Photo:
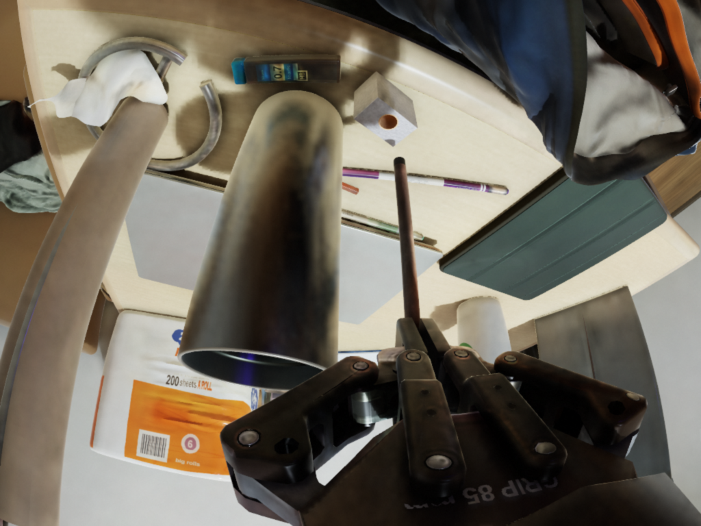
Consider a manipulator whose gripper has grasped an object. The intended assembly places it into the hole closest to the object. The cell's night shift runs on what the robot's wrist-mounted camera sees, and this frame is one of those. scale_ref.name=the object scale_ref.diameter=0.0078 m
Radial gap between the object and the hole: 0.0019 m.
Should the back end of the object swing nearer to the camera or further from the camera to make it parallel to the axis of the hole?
Nearer

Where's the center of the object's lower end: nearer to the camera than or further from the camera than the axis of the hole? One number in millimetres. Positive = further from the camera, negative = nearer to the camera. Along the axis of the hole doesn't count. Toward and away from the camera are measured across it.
18.4

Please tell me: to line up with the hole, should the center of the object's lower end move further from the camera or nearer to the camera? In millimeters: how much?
Nearer, 18.4 mm
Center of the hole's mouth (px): [388, 122]
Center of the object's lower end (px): [399, 160]
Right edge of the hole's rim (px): [397, 121]
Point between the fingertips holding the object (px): [413, 334]
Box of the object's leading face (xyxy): [393, 155, 405, 164]
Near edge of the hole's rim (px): [387, 115]
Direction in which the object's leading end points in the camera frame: [0.01, -0.88, 0.47]
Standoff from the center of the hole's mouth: 18.1 mm
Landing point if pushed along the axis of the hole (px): [397, 142]
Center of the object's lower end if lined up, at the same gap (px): [389, 139]
